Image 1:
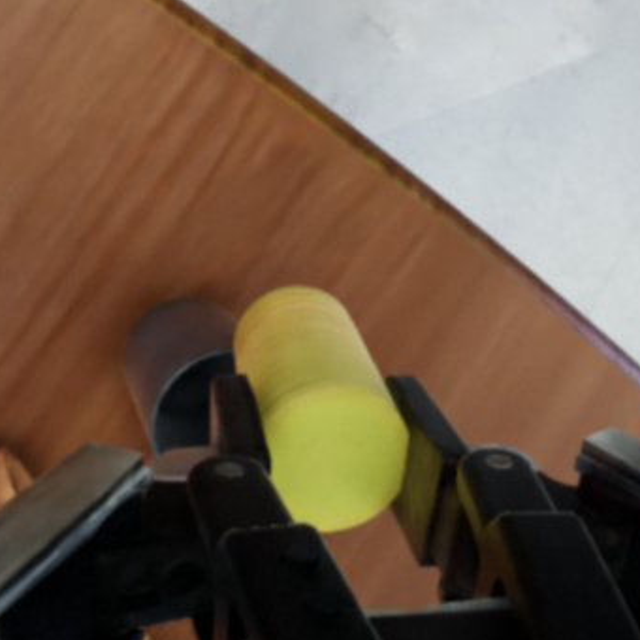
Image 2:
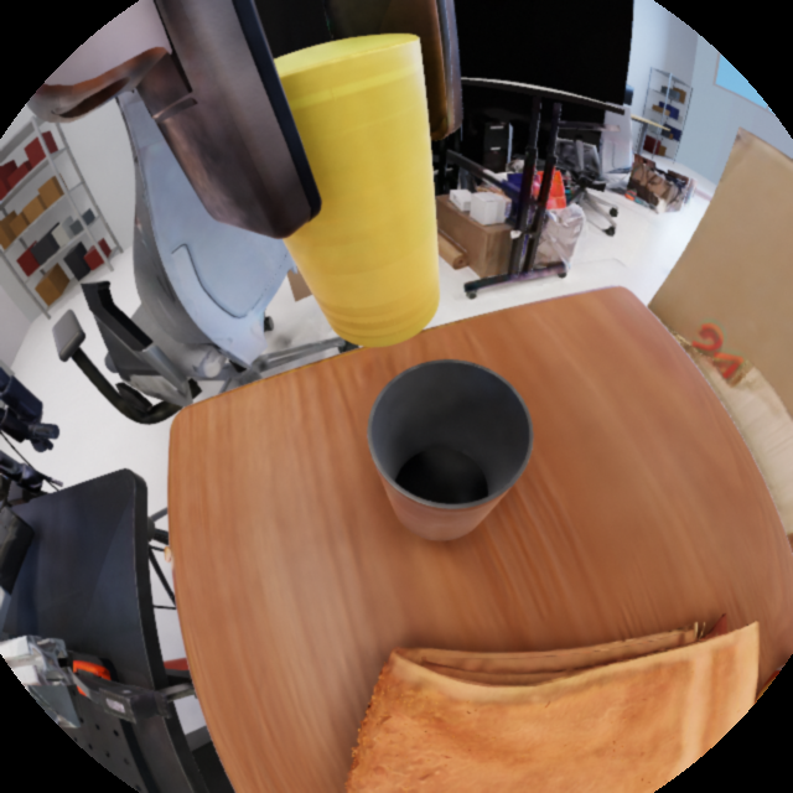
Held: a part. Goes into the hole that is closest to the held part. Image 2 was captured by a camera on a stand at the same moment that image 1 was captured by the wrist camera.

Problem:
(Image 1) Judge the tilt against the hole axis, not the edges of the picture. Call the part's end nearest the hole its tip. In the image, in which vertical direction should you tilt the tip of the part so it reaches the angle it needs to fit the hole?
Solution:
Down

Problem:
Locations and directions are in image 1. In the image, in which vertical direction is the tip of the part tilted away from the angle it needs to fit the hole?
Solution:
Up

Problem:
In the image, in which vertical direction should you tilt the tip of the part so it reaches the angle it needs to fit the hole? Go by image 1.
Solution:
Down

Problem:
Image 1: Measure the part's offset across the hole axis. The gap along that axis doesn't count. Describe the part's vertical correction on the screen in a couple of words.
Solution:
Move it down

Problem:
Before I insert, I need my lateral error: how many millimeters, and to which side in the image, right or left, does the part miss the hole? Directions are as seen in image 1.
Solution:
10 mm, right

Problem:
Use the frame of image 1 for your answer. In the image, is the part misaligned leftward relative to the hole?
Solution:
No

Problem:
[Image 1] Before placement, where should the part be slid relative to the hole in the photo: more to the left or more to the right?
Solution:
It should be slid more to the left.

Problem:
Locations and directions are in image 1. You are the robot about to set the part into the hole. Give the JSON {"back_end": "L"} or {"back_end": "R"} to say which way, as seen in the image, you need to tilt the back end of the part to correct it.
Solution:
{"back_end": "R"}

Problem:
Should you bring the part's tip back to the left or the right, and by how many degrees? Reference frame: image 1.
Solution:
The left, 11°
